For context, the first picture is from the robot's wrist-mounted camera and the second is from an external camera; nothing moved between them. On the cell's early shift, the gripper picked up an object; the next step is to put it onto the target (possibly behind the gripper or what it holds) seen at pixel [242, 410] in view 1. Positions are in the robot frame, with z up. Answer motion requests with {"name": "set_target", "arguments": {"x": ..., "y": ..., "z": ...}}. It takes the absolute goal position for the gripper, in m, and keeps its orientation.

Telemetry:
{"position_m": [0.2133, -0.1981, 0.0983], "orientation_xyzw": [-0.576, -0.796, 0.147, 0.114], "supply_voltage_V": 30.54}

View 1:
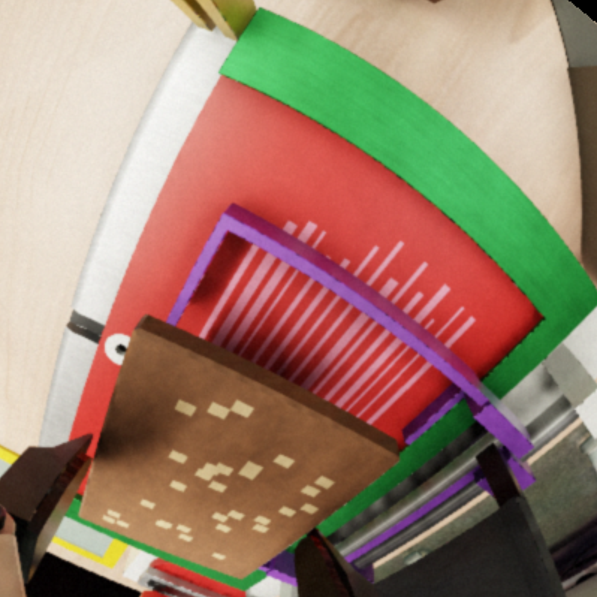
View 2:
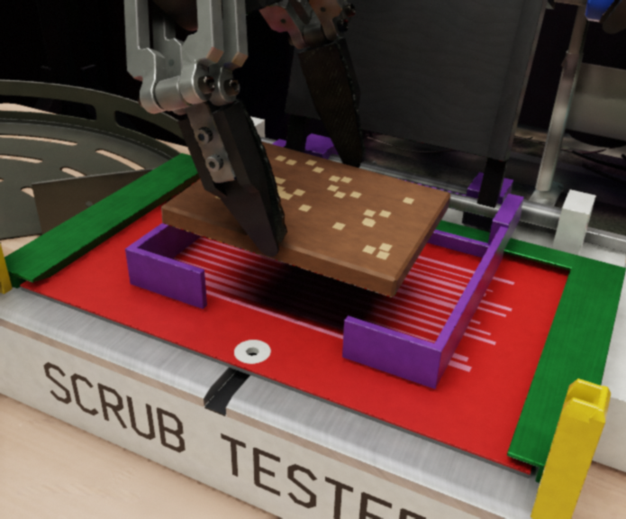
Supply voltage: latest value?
30.54 V

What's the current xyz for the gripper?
[0.2133, -0.1981, 0.0983]

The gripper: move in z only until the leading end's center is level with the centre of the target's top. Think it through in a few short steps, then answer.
Now at [0.2133, -0.1981, 0.0983]
Move by [0.0000, 0.0000, -0.0399]
x: 0.2133 + 0.0000 = 0.2133
y: -0.1981 + 0.0000 = -0.1981
z: 0.0983 - 0.0399 = 0.0584
Final answer: {"name": "set_target", "arguments": {"x": 0.2133, "y": -0.1981, "z": 0.0584}}
